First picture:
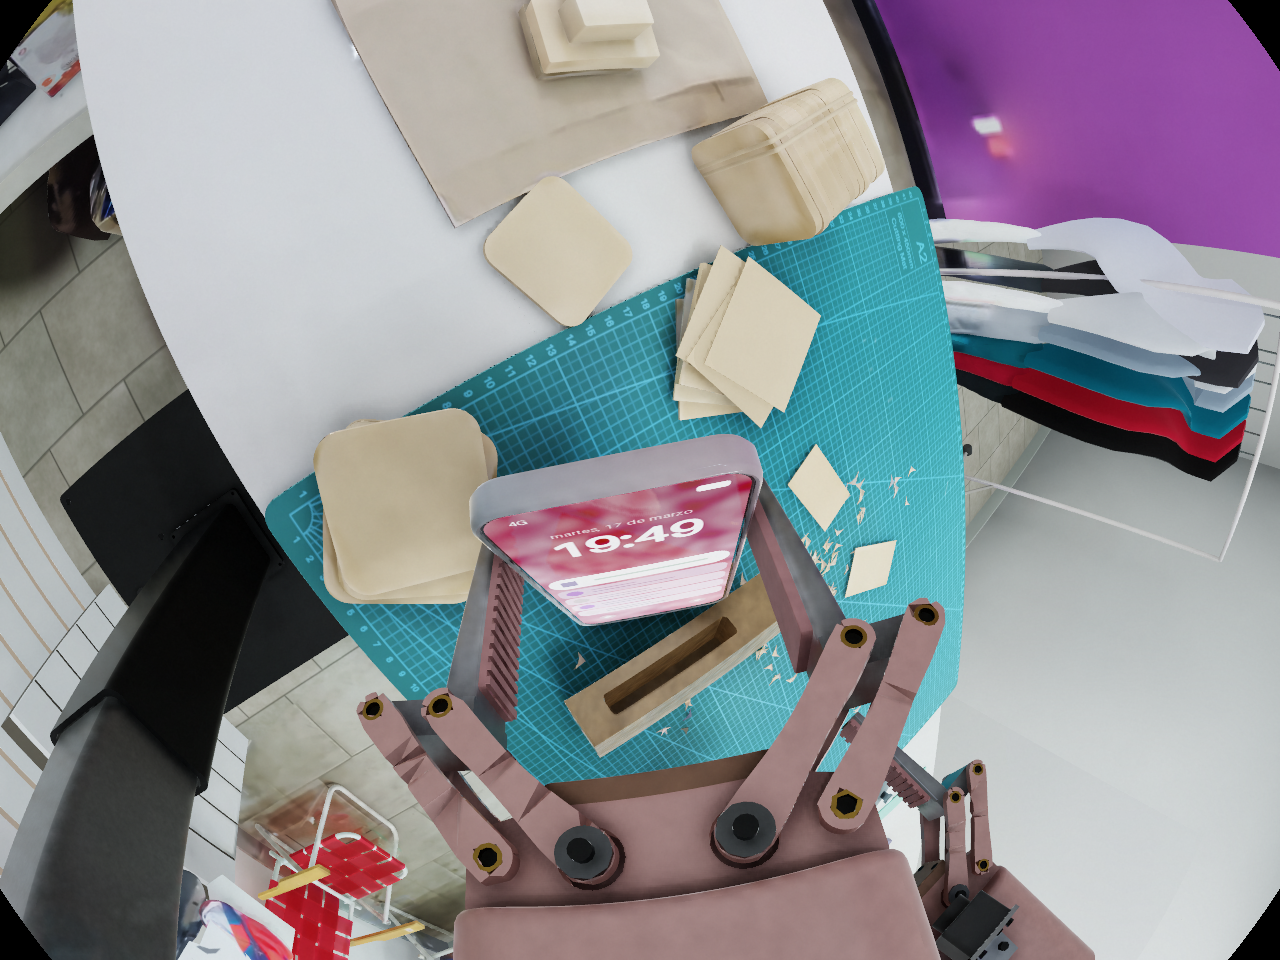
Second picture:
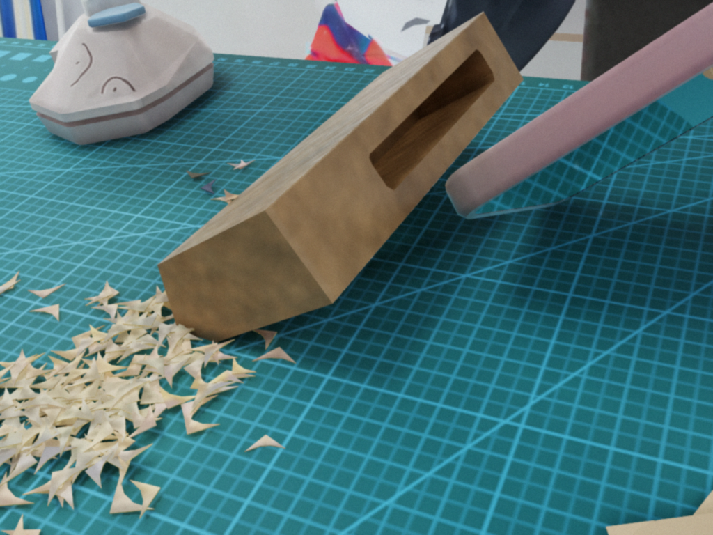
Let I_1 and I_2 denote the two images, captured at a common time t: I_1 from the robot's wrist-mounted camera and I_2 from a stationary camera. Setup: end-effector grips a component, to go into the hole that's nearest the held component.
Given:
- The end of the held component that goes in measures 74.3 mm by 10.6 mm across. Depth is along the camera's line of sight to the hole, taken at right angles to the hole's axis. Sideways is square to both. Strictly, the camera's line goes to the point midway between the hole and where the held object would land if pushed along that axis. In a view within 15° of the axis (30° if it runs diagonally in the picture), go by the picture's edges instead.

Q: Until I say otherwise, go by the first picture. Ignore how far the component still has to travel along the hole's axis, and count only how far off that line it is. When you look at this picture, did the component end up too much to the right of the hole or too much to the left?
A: left
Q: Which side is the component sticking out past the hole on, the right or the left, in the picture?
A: left
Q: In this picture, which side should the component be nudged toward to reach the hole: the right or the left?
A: It should be nudged toward the right.
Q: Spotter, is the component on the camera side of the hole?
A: No
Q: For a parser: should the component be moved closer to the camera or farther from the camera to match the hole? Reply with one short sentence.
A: It should be moved closer to the camera.
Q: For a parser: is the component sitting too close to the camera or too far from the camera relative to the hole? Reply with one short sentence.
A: It is too far from the camera.
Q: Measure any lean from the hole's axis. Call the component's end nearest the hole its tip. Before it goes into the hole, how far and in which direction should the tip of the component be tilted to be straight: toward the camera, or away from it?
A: 12.1° toward the camera
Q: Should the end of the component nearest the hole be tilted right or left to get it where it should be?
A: left
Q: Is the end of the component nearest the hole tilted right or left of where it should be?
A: right
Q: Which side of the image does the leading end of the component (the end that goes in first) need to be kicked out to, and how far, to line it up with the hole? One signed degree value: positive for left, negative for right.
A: 4.1°
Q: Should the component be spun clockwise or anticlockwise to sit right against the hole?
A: anticlockwise
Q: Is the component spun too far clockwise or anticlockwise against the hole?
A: clockwise
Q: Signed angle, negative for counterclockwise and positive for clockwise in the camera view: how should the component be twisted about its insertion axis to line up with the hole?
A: -25.4°
